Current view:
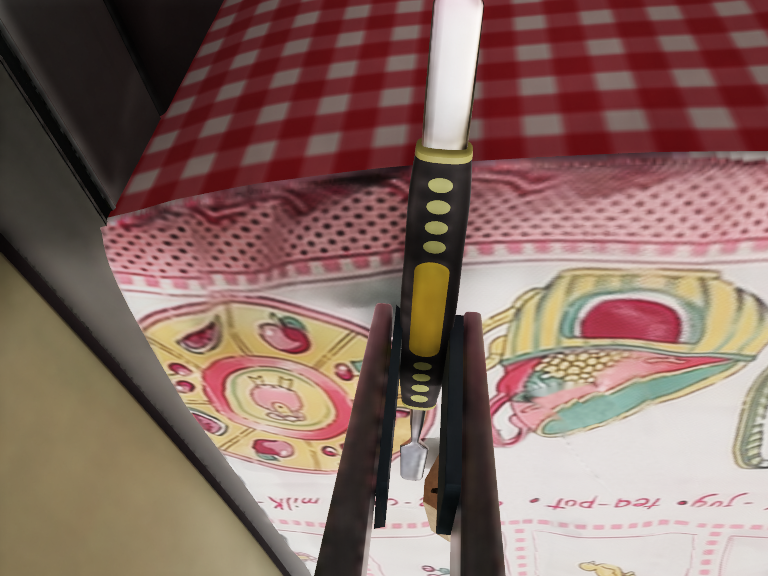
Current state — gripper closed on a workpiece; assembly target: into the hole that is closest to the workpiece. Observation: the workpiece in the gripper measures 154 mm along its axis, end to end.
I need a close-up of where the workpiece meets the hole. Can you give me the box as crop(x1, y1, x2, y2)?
crop(340, 420, 460, 540)
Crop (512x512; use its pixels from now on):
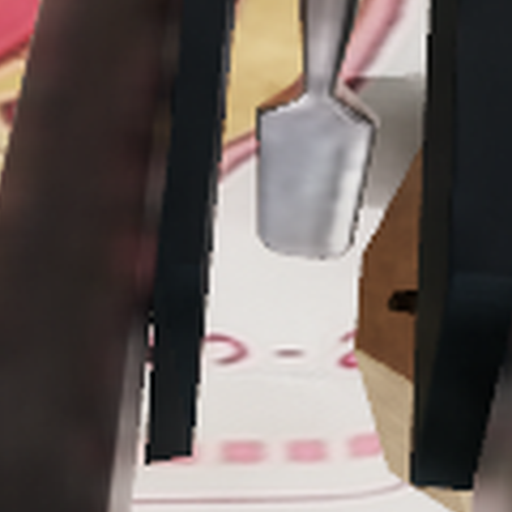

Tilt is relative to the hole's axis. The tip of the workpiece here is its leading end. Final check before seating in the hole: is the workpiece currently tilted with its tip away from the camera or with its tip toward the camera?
It is tilted with its tip 3° away from the camera.

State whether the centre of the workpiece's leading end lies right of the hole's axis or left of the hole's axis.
left

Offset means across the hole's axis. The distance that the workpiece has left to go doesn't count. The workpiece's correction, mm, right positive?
9.3 mm

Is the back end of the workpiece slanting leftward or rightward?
It slants rightward.

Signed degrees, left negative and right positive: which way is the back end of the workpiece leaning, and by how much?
+10°

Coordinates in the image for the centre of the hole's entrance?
(441, 303)

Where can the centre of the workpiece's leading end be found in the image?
(303, 256)

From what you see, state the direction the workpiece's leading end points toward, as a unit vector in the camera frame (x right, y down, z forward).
[-0.02, 0.68, 0.73]

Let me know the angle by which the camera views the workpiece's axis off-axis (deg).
27

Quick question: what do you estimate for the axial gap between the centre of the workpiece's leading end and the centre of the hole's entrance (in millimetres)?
11.6

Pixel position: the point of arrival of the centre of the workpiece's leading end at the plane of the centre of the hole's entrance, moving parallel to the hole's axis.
(324, 327)
